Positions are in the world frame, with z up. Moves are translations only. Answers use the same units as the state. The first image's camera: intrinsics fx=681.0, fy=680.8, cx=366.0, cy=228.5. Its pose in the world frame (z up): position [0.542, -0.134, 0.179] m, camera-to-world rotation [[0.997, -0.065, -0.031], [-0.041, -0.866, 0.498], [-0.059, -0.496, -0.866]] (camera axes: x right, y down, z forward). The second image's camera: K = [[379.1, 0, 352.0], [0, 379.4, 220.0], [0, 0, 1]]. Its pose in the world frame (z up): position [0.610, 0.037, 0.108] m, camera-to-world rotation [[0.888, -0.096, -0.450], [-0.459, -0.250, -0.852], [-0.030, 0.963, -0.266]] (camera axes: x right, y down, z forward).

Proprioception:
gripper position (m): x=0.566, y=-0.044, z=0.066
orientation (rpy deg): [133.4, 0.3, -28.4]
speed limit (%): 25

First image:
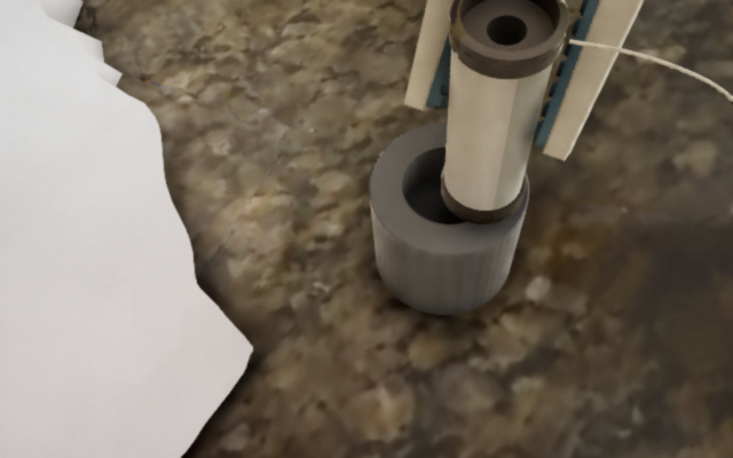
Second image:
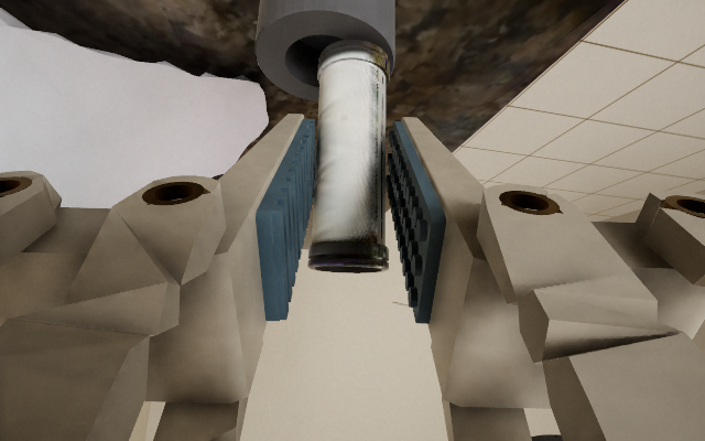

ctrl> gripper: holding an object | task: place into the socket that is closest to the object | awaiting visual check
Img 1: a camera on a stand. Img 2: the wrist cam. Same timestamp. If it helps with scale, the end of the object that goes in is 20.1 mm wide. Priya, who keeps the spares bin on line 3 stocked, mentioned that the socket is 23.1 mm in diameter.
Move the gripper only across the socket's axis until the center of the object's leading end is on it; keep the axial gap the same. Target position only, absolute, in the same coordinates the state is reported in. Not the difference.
x=0.558, y=-0.041, z=0.066
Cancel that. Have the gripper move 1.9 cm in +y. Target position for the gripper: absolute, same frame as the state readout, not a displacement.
x=0.566, y=-0.025, z=0.066
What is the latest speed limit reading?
25%
